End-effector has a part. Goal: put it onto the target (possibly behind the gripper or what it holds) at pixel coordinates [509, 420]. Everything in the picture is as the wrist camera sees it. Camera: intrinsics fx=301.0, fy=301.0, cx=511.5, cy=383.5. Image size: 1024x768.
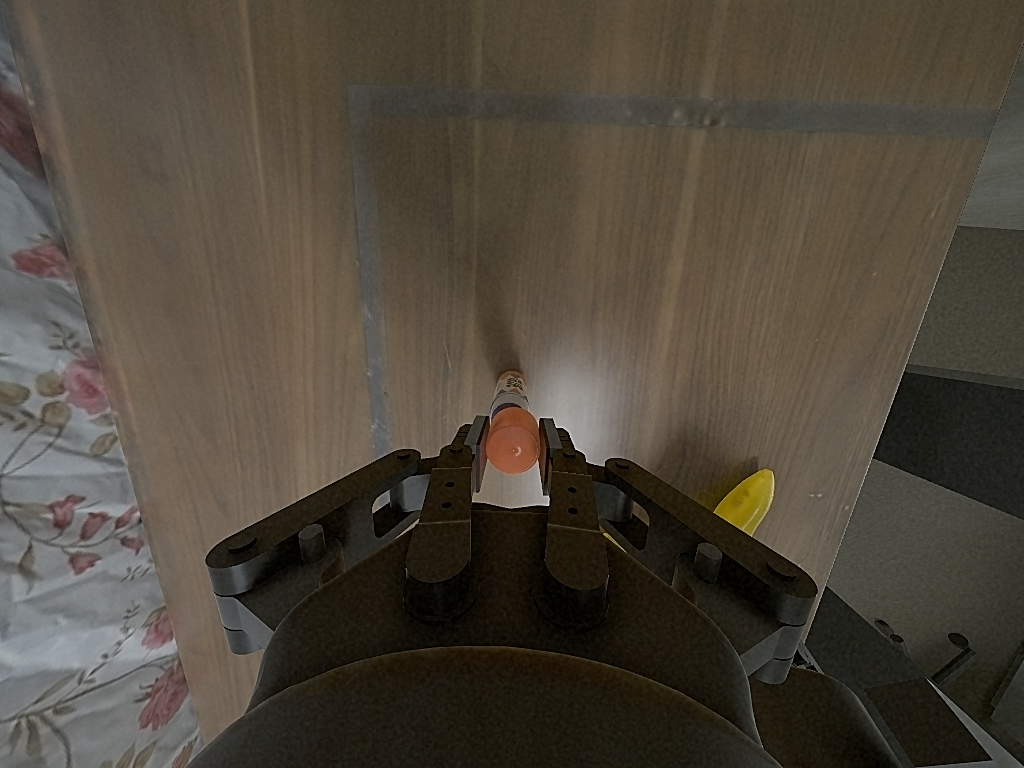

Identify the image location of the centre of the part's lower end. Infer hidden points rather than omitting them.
[514, 430]
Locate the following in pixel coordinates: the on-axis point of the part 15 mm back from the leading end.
[513, 441]
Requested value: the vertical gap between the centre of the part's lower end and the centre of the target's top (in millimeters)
21
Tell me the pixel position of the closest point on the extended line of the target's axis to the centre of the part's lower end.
[508, 433]
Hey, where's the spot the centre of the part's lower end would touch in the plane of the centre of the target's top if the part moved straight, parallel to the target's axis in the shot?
[514, 417]
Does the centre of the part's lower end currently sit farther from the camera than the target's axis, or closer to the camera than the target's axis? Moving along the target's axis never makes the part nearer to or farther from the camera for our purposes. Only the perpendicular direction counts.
Closer
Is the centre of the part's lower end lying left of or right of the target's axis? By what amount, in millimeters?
3 mm right
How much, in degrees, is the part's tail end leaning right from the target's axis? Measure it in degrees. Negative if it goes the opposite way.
-1
